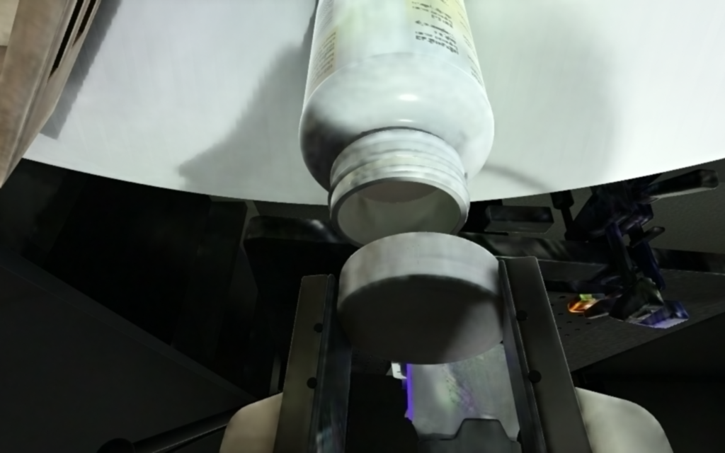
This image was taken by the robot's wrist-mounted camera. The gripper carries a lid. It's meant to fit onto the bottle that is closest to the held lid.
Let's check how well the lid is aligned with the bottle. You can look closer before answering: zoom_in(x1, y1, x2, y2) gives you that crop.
zoom_in(240, 90, 510, 360)
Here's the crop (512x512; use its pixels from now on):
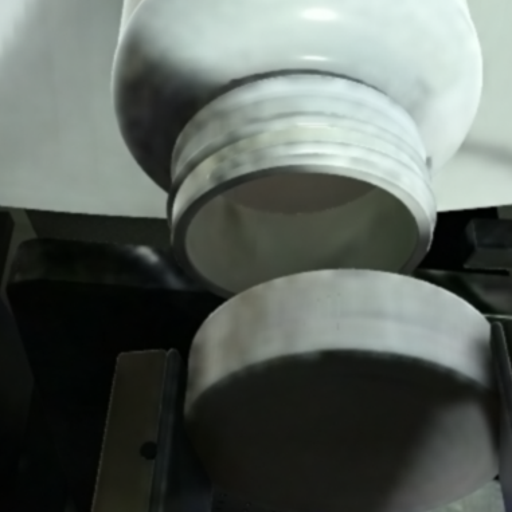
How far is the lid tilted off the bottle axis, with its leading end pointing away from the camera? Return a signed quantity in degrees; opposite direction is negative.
+11
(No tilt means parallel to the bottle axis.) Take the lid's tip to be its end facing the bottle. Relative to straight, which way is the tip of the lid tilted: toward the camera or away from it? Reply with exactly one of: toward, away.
away
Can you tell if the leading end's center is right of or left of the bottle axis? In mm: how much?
right, 4.4 mm
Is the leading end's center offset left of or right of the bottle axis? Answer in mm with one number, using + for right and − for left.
+4.4
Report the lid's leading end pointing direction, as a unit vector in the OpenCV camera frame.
[0.07, -0.72, 0.69]
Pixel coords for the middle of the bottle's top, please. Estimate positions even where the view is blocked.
(300, 247)
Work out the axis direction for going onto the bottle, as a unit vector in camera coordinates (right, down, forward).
[0.01, -0.83, 0.55]
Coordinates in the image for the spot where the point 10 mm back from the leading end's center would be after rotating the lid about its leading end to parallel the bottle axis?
(347, 447)
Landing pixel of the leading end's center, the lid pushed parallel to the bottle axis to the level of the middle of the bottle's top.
(334, 271)
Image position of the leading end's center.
(341, 372)
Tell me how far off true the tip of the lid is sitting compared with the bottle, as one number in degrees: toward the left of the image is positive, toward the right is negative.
-2°
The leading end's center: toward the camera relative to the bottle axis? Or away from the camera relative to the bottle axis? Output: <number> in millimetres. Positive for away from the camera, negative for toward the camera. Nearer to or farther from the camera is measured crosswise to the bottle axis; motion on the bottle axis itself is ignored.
+6.5
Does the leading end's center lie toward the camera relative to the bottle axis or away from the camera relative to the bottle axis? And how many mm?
away, 6.5 mm
